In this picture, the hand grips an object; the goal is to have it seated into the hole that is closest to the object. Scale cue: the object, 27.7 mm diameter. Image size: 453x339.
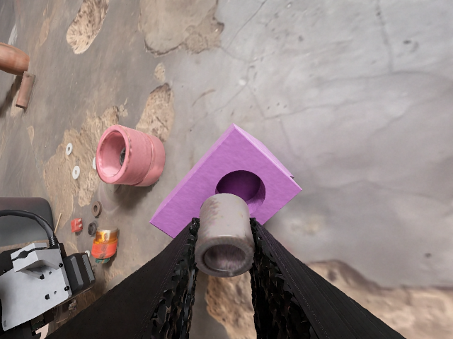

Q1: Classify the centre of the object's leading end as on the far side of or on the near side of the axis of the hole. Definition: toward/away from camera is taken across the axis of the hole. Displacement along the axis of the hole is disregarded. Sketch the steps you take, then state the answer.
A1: Leading end at (224, 212), hole at (240, 194)
Gap along the axis ≈ 14.7 mm
Pushed straight in, it lands at (224, 200)
Its miss has a component of 4.4 px to the far side
Scale that way ≈ 1.41 px/mm
Offset = 4.4 / 1.41 = 3.1 mm
Answer: far side

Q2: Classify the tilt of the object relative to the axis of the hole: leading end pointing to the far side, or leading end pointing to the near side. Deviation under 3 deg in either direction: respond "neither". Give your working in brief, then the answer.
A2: If it were straight, the object would be seen about 32° from end-on
It's seen about 41° from end-on
Its tail end leans 41 - 32 = 9° to the far side, so its leading end points to the near side
Answer: near side

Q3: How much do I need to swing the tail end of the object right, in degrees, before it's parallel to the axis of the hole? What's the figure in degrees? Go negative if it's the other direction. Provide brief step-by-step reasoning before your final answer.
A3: Leading end at (224, 212)
20 mm back along its center line: (224, 241)
If it were straight, that would be at (224, 236)
The difference has a component of 0.8 px left
At about 2.15 px/mm, that's 0.8 / 2.15 = 0.4 mm
Its tail end leans asin(0.4 / 20) = 1° that way, so its leading end points right
Answer: 1
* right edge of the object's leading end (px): (249, 210)
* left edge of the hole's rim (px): (215, 196)
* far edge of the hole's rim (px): (242, 215)
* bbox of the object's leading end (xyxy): [199, 192, 248, 230]
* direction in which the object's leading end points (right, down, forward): [-0.01, -0.48, 0.88]
